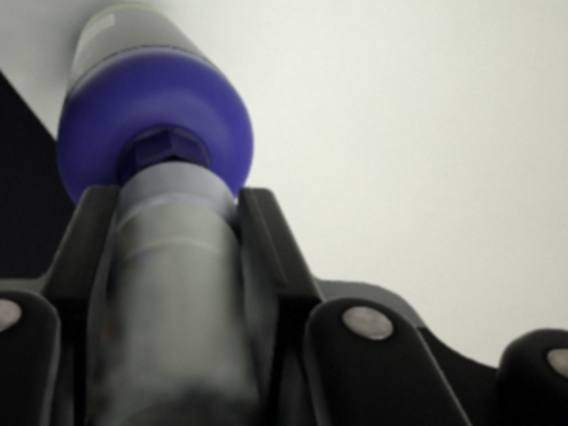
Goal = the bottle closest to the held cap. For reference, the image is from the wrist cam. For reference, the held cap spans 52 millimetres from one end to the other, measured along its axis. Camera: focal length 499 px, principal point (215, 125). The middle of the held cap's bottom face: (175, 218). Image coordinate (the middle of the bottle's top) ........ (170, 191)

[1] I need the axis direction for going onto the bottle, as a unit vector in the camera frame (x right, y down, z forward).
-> [-0.21, -0.32, 0.92]

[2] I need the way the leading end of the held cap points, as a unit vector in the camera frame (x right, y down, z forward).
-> [-0.08, -0.31, 0.95]

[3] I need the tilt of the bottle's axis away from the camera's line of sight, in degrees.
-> 27.6

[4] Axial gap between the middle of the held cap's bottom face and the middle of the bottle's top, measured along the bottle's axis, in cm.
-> 0.4 cm

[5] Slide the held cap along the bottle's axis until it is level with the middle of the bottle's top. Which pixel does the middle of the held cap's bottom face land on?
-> (172, 207)

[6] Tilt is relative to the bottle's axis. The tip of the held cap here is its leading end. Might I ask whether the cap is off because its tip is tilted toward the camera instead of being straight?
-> No

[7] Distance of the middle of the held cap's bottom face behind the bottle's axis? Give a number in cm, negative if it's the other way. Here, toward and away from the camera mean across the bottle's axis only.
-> +0.4

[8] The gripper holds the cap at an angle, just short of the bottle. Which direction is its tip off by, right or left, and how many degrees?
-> Right, 7.3 degrees
